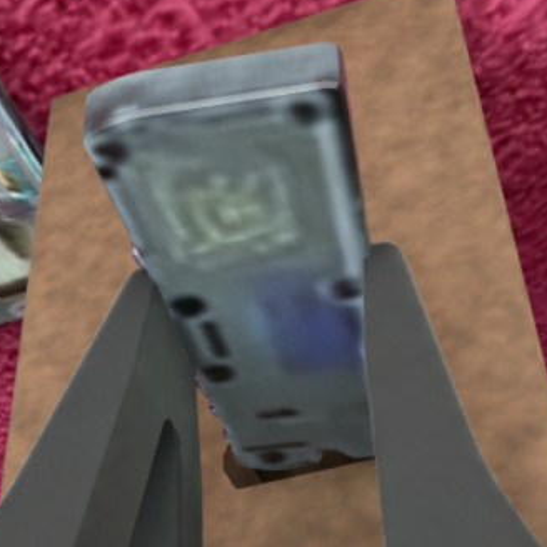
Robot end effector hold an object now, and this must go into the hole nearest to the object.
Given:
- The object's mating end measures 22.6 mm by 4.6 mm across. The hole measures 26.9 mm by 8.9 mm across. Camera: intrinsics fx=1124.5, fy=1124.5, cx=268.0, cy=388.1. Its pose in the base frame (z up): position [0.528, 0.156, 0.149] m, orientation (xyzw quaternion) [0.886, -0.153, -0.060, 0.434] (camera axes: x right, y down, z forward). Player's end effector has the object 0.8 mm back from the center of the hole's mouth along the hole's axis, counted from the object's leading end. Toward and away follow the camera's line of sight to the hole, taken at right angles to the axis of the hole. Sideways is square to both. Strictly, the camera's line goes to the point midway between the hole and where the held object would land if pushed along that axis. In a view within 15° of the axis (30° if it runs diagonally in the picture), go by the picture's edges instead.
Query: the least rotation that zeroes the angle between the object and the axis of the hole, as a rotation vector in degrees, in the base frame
[-8, 0, 8]

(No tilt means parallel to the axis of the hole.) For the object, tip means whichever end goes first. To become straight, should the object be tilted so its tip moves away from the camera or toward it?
It should be tilted so its tip moves toward the camera.

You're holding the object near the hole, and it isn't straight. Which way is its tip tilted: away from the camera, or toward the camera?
away

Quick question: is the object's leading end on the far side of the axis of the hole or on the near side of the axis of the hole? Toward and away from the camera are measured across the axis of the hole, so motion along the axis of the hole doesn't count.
near side

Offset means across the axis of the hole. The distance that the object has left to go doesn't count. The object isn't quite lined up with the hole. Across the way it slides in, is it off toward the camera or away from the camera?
toward

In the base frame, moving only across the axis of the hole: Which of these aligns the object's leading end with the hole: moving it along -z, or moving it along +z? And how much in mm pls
-z, 2.0 mm

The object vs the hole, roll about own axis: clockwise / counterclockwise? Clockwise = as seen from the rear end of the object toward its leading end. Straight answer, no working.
clockwise

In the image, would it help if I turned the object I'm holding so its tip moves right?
Yes

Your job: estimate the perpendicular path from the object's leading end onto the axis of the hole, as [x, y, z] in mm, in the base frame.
[-0.3, 0.0, -2.0]
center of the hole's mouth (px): [319, 442]
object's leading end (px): [320, 451]
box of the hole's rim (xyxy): [223, 392, 424, 492]
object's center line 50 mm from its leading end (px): [240, 208]
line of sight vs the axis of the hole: 38°
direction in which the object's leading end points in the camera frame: [0.19, 0.49, 0.85]
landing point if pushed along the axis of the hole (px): [322, 454]
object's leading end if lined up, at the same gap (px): [317, 439]
